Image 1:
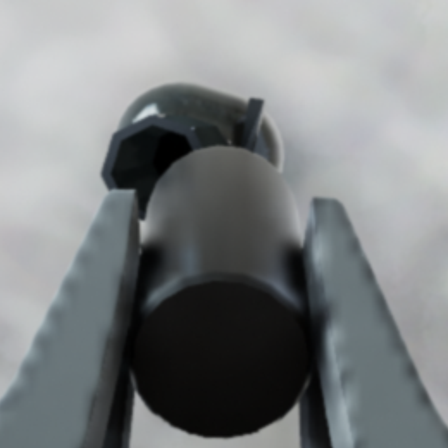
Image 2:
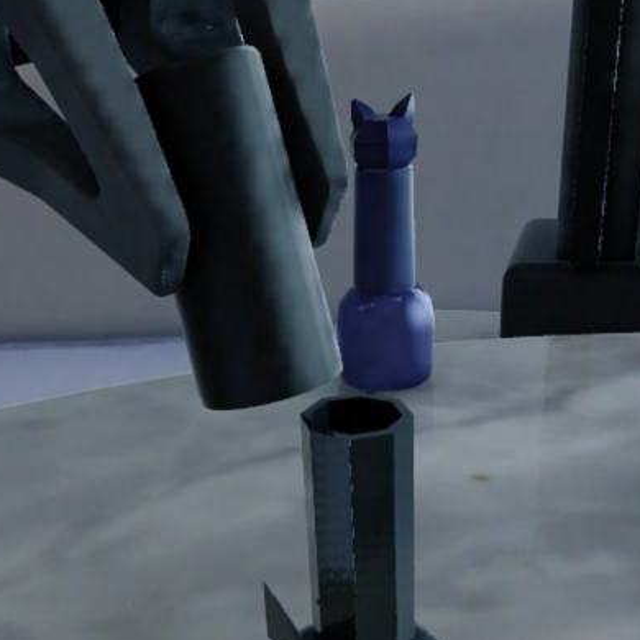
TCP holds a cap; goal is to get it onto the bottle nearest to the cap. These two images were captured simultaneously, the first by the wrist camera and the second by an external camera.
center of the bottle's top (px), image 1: (156,170)
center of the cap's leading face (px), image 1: (222,217)
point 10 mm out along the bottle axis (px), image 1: (144,174)
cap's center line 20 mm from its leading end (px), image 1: (221,271)
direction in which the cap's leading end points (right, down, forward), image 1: [-0.03, -0.34, 0.94]
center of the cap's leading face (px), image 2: (271,385)
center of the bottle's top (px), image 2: (355,414)
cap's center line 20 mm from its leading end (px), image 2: (235,247)
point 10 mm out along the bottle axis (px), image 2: (354,348)
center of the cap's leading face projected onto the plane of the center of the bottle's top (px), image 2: (273,418)
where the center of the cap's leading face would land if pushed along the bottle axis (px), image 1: (225,214)
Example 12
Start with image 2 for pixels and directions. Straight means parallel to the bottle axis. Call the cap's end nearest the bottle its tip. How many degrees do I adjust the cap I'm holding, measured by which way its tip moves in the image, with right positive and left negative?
-11°
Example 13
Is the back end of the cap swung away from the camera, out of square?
Yes
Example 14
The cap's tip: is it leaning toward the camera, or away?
toward
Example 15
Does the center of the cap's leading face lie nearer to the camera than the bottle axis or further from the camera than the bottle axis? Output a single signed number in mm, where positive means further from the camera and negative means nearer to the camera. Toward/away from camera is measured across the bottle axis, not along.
0.1
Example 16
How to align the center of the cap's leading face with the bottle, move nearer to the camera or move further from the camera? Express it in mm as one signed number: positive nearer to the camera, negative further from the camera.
0.1
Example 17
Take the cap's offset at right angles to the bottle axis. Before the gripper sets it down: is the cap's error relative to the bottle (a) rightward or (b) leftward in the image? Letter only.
b
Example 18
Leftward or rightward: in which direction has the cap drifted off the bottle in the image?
Leftward
